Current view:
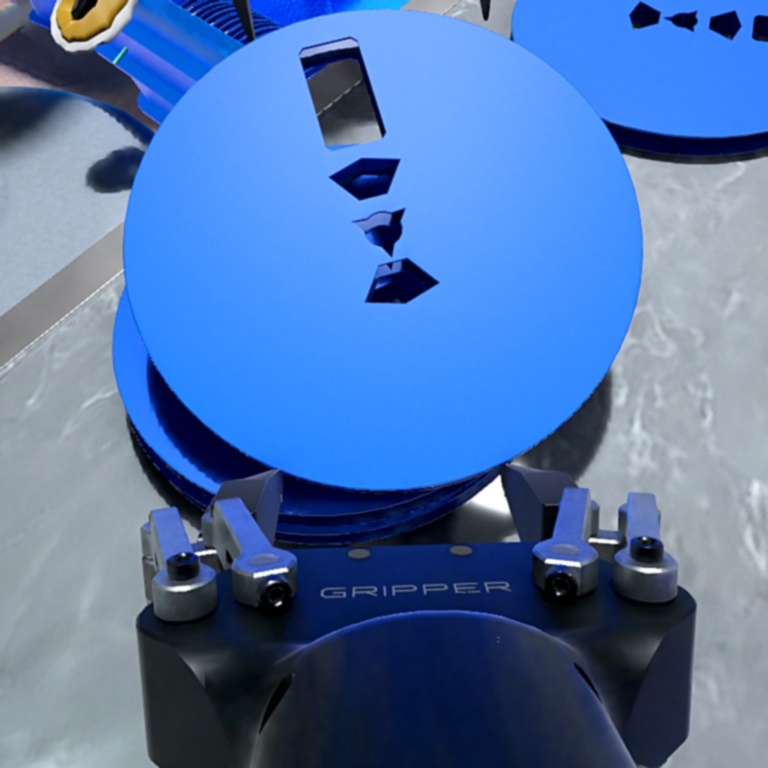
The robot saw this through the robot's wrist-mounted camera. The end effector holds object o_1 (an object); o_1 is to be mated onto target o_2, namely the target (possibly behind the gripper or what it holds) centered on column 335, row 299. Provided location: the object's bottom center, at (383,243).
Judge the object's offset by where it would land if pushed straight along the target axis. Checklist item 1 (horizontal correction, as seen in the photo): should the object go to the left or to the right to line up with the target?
Left

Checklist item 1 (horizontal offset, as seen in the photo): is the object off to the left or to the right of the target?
Right

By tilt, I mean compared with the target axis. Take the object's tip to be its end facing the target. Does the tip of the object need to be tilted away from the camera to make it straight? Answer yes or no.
no

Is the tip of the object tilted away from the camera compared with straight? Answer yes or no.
yes

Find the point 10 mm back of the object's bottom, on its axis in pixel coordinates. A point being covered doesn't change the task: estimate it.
(383,231)

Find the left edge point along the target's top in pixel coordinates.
(111,339)

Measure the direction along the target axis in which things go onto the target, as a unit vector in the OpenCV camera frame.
[0.08, 0.51, 0.86]

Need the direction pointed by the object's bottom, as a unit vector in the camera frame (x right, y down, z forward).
[0.00, 0.23, 0.97]

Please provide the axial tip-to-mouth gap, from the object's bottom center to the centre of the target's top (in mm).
27.8 mm

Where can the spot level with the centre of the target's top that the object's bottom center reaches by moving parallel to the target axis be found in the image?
(389,291)

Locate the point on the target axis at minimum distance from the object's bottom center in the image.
(324,251)
